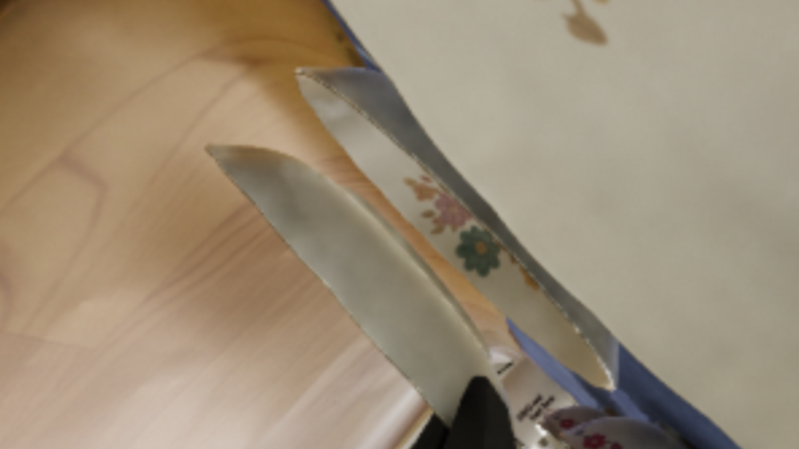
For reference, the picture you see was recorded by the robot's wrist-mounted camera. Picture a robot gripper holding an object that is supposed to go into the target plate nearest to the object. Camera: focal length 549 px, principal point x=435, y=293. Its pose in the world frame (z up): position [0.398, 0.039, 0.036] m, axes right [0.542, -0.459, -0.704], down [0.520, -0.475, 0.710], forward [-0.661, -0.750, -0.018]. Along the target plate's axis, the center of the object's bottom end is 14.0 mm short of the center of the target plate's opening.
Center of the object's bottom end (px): x=413, y=275
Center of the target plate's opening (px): x=451, y=240
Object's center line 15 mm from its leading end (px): x=372, y=311
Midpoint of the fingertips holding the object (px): x=478, y=395
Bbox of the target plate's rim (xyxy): [302, 79, 608, 383]
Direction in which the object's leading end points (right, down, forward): [0.75, -0.65, 0.14]
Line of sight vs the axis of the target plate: 84°
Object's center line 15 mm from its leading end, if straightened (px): x=375, y=314
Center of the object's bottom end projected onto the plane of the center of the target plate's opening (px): x=449, y=239
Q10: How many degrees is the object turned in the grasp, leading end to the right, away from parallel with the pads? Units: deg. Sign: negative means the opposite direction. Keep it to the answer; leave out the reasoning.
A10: +46
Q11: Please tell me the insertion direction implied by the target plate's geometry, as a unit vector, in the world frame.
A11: [0.00, 0.00, -1.00]
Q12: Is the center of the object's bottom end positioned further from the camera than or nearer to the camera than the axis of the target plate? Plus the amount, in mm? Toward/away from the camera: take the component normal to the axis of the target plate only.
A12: Can't tell exactly from this view: somewhere between 10.0 mm nearer and 19.0 mm further. I'd look again from closer, or from another side.
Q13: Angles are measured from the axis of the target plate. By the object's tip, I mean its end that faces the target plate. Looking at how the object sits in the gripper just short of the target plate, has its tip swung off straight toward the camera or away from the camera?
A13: Its tip has swung 7° away from the camera.
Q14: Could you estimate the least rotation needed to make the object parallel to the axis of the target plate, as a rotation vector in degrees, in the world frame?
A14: [8, -2, 0]
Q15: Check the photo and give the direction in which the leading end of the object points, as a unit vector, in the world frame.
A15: [-0.03, -0.13, -0.99]
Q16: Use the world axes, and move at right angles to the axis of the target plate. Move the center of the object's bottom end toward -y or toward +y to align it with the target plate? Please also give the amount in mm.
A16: +y, 0.1 mm
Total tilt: 8°
